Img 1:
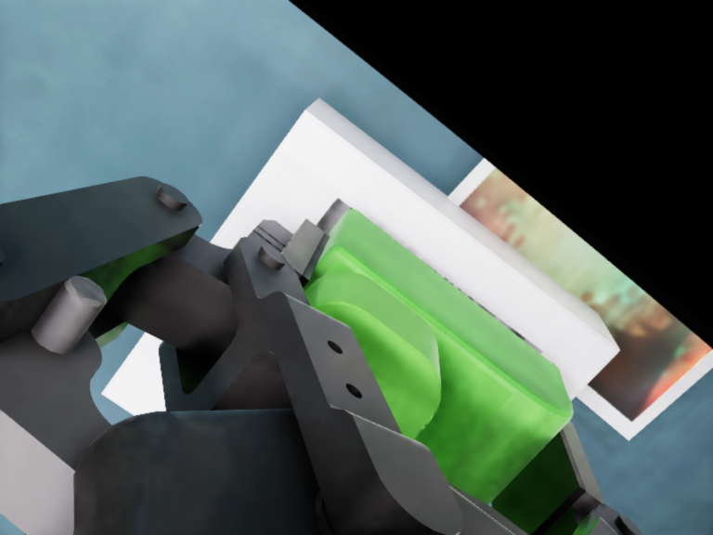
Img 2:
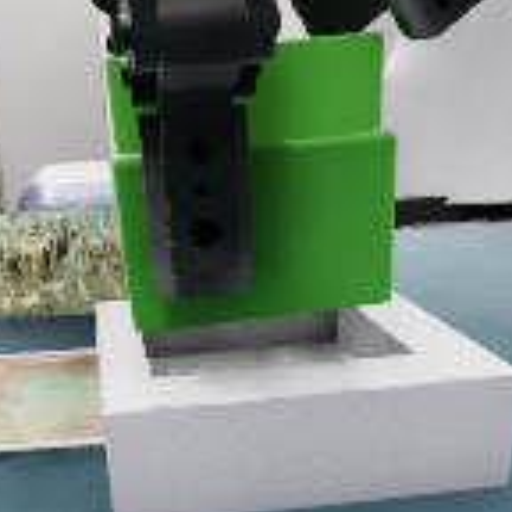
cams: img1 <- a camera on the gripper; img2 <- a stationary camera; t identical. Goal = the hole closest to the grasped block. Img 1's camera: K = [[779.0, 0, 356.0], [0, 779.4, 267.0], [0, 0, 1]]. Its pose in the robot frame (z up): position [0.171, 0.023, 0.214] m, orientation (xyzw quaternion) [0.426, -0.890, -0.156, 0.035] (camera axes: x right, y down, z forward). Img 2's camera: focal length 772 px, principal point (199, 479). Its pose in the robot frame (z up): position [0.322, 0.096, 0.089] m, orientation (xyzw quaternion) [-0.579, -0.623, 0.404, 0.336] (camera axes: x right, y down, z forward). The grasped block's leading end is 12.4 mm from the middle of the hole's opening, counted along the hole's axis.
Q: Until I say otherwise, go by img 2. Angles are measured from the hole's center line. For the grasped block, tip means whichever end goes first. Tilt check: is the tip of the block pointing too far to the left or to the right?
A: right
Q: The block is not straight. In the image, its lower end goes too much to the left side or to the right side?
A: right
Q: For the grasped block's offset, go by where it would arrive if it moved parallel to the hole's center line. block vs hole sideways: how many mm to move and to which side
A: 4.2 mm, right
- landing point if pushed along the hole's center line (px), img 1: (376, 361)
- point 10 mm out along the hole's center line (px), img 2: (258, 293)
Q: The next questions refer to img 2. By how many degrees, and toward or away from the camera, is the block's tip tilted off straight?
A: 2 degrees, away from the camera.
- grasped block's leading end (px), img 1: (374, 382)
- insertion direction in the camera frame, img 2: [0.05, 0.89, 0.45]
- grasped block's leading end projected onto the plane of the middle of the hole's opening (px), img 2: (243, 329)
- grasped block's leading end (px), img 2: (242, 285)
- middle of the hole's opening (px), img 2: (258, 329)
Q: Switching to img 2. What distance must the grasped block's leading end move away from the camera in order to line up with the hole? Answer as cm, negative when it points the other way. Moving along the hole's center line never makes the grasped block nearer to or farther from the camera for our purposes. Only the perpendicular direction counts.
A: -0.03
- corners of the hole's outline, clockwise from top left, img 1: (337, 197), (544, 352), (386, 520), (192, 386)
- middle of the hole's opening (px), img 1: (363, 369)
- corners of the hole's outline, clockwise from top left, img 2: (134, 310), (338, 293), (417, 354), (151, 378)
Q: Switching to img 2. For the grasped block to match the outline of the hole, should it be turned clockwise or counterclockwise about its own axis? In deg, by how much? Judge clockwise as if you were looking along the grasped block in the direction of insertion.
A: counterclockwise, 1°
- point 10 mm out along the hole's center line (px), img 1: (361, 387)
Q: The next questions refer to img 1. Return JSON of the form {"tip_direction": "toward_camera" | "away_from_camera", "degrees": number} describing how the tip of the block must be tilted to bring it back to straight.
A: {"tip_direction": "toward_camera", "degrees": 3}
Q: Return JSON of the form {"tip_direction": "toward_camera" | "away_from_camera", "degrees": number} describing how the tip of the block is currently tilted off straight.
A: {"tip_direction": "away_from_camera", "degrees": 3}
